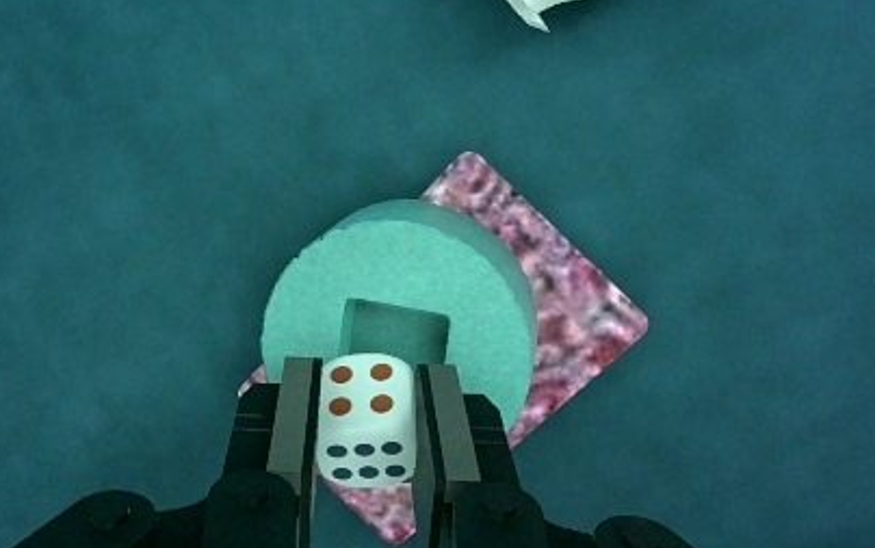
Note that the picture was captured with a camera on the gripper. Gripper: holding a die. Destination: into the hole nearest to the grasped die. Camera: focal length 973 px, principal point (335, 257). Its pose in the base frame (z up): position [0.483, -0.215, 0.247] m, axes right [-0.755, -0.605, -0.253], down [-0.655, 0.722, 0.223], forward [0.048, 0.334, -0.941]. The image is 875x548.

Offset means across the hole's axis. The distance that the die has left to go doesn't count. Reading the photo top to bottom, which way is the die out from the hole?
Toward the top
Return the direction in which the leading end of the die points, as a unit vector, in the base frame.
[0.43, -0.28, -0.86]
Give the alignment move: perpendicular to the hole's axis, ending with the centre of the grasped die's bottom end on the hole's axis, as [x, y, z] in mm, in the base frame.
[-1.3, 1.9, 0.0]
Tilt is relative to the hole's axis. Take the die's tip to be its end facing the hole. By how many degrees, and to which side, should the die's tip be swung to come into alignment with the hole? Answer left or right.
10 degrees, right
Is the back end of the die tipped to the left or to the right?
right
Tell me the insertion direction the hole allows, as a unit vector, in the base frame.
[0.00, 0.00, -1.00]
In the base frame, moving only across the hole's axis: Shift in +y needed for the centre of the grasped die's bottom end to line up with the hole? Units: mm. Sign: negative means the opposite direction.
1.9
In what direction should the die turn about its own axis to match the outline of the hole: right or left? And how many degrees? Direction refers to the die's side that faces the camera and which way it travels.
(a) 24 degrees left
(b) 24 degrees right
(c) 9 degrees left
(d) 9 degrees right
d
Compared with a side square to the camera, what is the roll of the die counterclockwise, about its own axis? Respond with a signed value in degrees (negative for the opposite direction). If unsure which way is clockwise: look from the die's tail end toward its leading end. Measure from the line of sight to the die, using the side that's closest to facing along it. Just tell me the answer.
8
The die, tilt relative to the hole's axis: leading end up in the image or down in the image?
up
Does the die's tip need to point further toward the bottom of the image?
Yes
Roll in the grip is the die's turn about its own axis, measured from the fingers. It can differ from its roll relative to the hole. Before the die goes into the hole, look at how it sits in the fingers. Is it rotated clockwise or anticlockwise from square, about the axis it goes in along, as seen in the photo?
It's rotated anticlockwise from square.
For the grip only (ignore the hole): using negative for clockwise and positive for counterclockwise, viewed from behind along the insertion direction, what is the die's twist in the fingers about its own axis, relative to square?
10°
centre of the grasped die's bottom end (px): (368, 381)
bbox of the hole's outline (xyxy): [333, 296, 451, 416]
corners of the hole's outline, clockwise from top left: (344, 296), (451, 315), (437, 416), (333, 395)
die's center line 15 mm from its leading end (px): (365, 447)
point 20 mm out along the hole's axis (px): (369, 390)
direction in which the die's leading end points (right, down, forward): [0.06, -0.68, 0.73]
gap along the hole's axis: 22.0 mm
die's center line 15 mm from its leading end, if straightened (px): (349, 411)
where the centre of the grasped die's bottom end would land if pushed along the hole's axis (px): (391, 345)
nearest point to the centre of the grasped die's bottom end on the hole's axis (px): (367, 393)
